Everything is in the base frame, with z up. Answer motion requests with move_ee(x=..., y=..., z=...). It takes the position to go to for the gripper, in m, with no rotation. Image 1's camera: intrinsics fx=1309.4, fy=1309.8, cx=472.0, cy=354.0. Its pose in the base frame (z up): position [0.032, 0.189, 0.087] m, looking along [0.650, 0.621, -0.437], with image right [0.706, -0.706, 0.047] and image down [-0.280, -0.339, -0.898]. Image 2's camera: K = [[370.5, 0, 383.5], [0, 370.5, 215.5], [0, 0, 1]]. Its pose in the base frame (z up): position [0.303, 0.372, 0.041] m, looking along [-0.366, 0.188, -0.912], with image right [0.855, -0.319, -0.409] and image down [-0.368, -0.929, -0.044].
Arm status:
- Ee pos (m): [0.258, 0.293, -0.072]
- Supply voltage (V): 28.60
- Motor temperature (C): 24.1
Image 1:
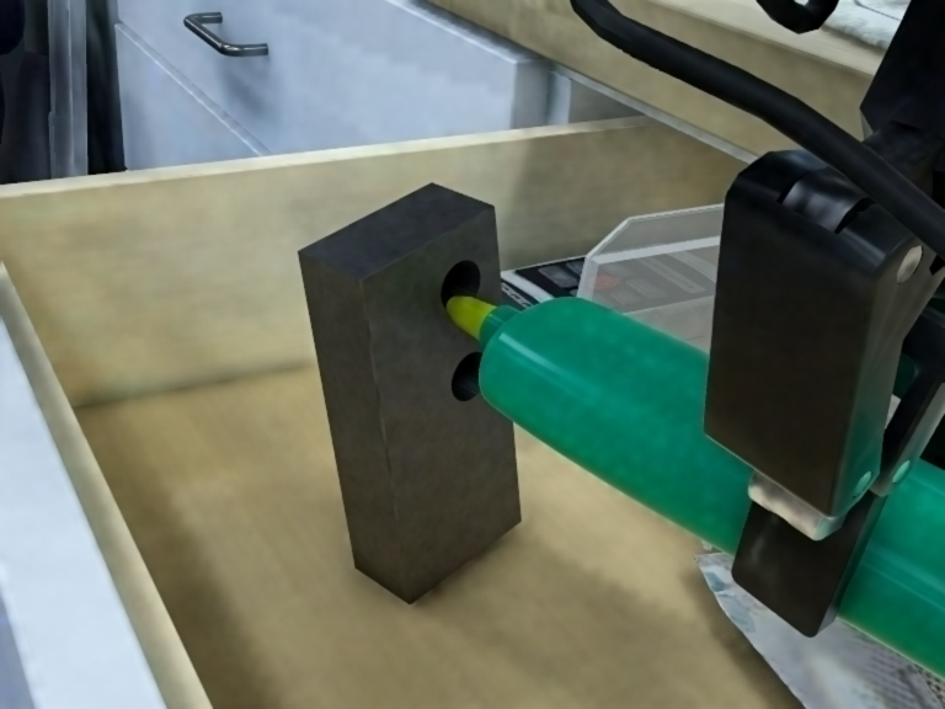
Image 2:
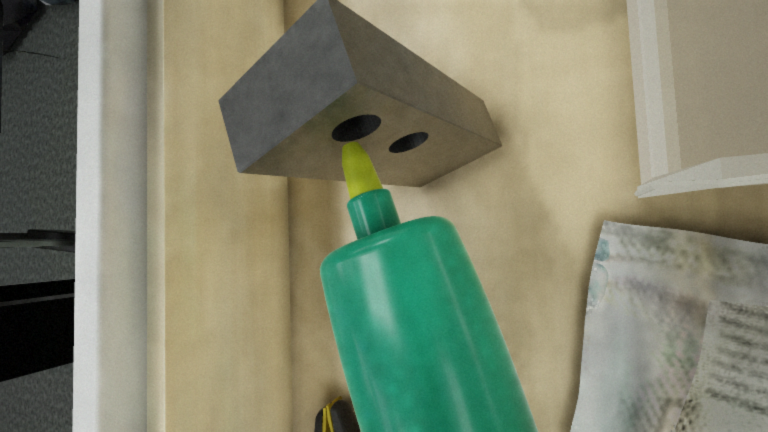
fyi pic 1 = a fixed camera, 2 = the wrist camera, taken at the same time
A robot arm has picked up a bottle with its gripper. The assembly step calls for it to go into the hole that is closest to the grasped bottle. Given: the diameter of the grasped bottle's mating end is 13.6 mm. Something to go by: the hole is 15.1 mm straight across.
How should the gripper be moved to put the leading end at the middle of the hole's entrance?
move_ee(x=0.263, y=0.295, z=-0.069)
